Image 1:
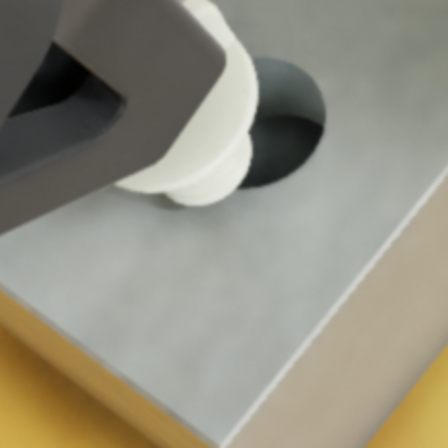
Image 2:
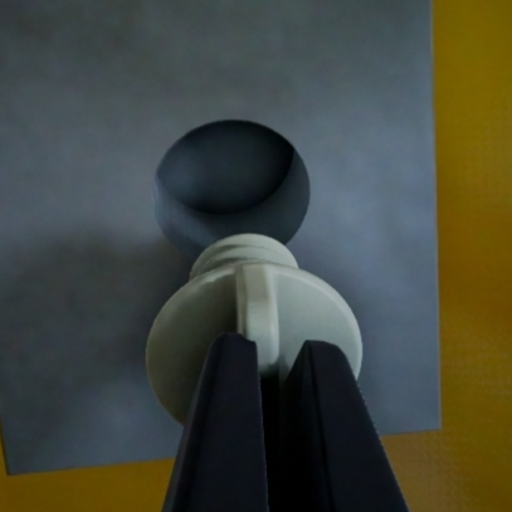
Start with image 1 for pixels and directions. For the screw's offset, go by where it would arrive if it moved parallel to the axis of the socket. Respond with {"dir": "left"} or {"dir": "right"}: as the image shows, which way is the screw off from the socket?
{"dir": "left"}

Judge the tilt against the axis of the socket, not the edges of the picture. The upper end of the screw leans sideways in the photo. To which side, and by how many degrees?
Left, 4°

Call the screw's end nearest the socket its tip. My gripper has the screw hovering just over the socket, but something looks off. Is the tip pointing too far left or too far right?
Too far right.

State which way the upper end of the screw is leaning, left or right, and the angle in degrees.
Left, 4 degrees

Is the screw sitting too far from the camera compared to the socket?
No

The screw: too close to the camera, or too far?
Too close

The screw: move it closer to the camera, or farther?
Farther
